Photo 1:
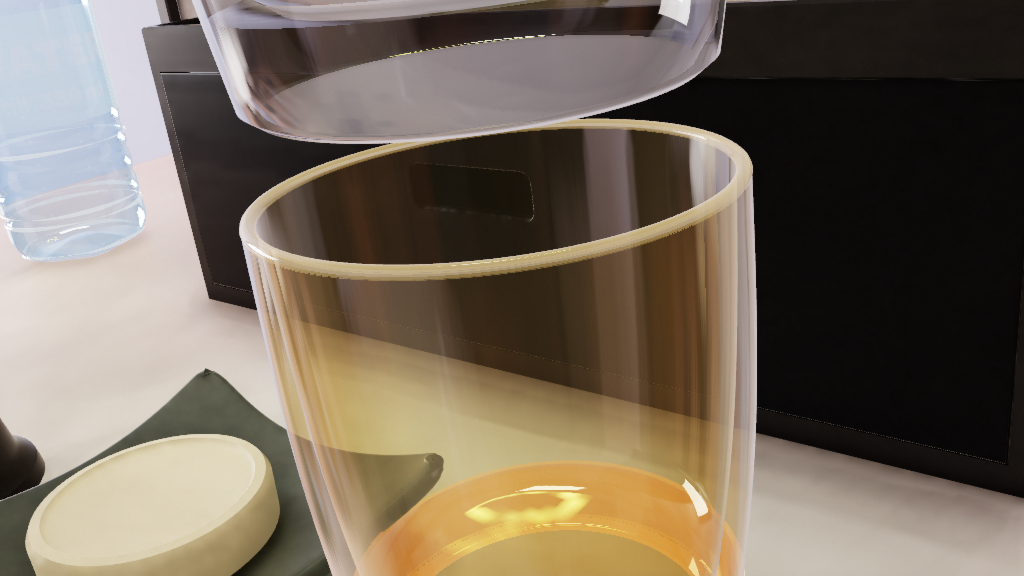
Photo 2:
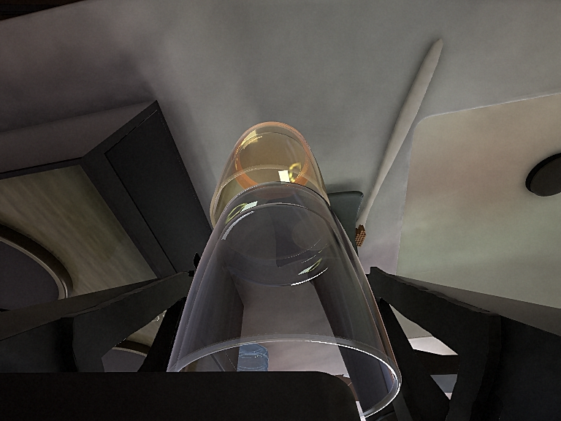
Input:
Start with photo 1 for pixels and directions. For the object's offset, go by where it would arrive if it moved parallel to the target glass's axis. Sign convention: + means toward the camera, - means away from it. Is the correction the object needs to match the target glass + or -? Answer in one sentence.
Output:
The correction is -.
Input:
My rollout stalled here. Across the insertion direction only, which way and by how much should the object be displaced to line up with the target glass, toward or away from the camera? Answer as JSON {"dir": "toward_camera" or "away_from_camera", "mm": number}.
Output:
{"dir": "away_from_camera", "mm": 6}
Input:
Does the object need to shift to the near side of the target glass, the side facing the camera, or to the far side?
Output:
far
